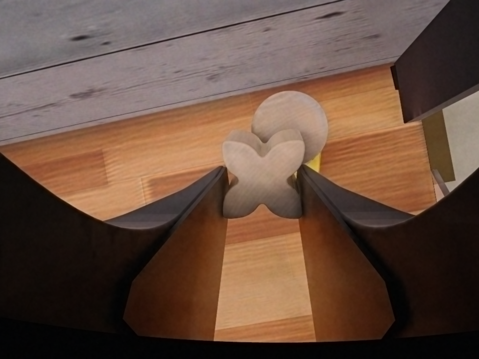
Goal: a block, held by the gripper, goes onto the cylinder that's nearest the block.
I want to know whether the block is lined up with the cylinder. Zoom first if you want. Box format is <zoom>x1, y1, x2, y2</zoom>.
<zoom>120, 50, 390, 320</zoom>
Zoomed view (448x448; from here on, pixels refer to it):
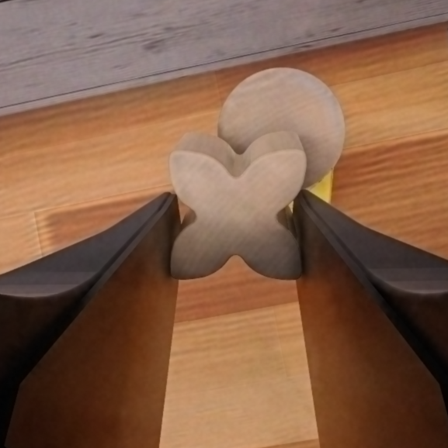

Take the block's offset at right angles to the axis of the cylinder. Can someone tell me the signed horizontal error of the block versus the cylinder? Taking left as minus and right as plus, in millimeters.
-9 mm

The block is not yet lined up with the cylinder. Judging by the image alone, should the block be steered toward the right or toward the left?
Toward the right

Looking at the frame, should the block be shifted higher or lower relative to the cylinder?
Higher

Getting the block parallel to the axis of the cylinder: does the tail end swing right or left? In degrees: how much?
Left, 0.7°

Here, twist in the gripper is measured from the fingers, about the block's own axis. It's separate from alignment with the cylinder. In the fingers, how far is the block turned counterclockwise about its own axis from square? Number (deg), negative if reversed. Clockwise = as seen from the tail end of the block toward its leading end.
-0.7

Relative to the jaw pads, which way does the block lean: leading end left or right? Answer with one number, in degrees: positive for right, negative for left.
1.5

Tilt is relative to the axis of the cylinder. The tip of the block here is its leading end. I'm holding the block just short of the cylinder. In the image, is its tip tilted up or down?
Up

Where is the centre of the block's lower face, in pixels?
[239, 187]

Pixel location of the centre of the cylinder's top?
[280, 130]

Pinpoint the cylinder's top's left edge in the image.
[216, 131]

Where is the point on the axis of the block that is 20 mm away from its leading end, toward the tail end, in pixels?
[236, 210]

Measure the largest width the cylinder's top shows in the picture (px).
130 px

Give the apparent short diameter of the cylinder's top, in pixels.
126 px

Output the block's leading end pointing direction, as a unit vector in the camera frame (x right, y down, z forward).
[0.09, -0.25, 0.96]

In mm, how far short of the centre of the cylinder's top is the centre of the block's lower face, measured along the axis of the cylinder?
Hard to tell when looking along the axis: about 3 to 19 mm. A look from the side would settle it.

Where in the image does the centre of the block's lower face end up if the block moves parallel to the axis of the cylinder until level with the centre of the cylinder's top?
[240, 189]

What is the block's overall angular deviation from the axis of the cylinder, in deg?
16.3°
